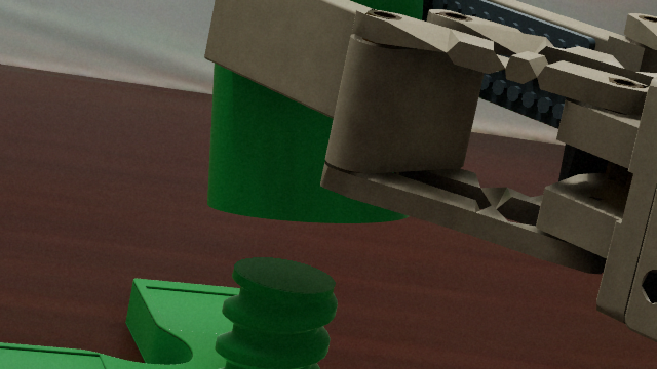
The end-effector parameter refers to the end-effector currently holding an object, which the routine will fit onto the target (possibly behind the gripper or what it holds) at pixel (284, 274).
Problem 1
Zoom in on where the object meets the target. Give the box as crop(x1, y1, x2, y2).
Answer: crop(160, 69, 460, 369)
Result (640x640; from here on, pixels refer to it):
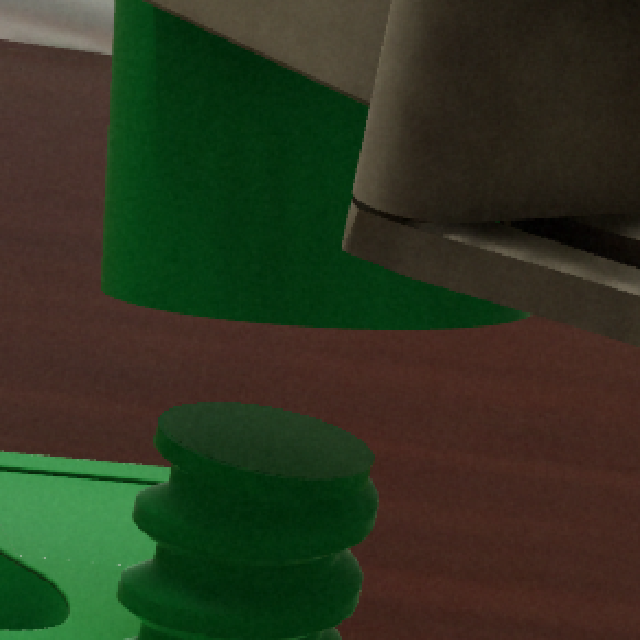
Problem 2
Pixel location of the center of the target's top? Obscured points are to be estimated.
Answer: x=265, y=438
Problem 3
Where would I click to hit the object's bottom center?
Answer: x=317, y=297
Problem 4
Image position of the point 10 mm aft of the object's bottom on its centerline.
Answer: x=322, y=195
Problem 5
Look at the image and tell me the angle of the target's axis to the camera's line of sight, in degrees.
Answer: 72
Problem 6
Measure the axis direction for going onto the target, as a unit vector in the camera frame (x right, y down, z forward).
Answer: [-0.19, 0.95, 0.26]
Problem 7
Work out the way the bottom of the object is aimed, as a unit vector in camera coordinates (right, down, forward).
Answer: [-0.06, 0.99, 0.12]
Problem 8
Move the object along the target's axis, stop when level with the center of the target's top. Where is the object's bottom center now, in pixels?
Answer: x=287, y=447
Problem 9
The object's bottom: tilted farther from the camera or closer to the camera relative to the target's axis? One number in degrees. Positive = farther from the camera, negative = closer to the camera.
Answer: -8
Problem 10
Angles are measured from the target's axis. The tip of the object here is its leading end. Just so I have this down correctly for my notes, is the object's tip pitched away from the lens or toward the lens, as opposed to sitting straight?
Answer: Toward
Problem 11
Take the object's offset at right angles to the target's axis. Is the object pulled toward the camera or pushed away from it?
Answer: pulled
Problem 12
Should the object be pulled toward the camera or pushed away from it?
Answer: pushed
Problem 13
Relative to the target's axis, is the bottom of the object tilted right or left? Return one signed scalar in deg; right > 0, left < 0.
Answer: 8
